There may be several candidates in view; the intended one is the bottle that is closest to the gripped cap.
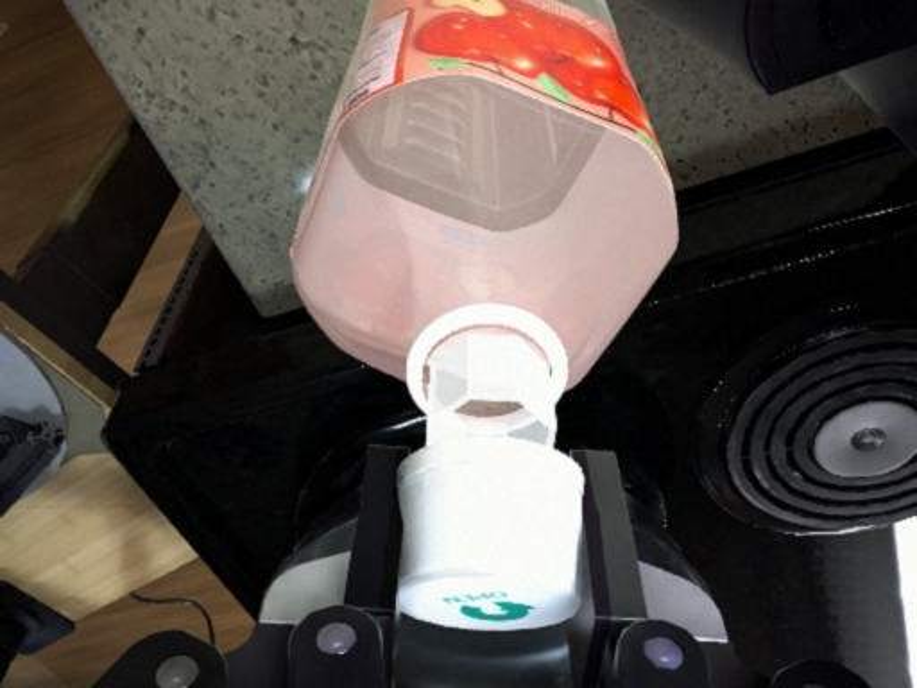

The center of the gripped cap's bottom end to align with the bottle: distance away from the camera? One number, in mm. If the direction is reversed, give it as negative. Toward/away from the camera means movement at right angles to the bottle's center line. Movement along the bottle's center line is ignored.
5.4
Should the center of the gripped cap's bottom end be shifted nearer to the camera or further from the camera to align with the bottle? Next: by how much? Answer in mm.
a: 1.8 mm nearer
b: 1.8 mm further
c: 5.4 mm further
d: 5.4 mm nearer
c
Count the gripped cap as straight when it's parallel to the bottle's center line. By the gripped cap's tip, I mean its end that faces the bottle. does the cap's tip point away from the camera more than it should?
no
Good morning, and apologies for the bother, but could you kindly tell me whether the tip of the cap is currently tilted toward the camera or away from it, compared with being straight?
Toward
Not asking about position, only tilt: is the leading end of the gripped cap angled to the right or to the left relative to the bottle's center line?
right
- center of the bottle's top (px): (489, 443)
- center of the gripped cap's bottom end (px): (490, 478)
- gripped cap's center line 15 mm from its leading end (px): (489, 565)
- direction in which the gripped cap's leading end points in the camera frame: [0.03, -0.83, 0.55]
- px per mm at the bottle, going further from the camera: 3.9
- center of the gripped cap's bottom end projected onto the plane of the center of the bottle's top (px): (488, 421)
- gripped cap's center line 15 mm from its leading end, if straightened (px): (491, 549)
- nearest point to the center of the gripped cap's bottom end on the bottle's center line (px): (491, 500)
